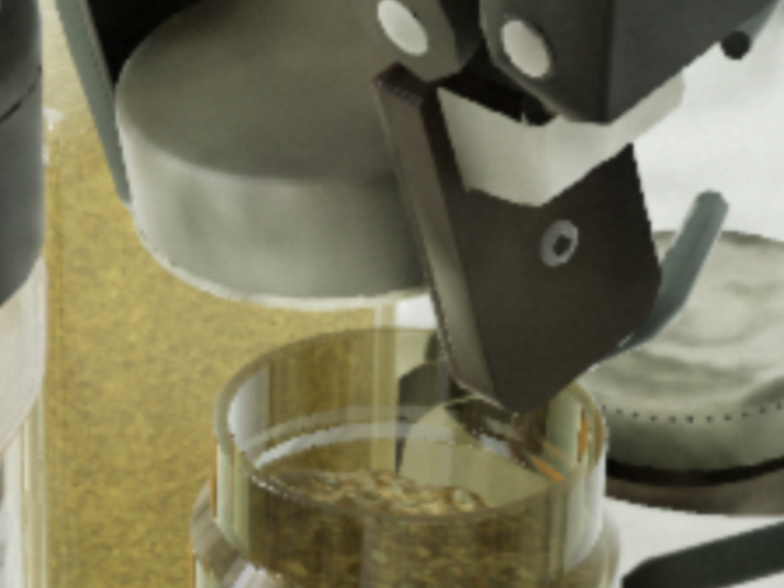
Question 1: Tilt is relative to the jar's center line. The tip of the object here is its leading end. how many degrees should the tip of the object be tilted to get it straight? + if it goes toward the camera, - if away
+7°
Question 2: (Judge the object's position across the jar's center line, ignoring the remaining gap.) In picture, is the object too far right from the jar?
No
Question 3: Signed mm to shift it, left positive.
-5.1 mm
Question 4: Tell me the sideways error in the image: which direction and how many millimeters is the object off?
Left, 5.1 mm
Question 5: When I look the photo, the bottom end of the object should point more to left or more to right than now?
left
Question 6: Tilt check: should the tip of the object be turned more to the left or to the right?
left
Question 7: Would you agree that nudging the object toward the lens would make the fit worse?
No
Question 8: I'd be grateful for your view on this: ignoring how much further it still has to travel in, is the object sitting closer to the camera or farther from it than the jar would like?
farther
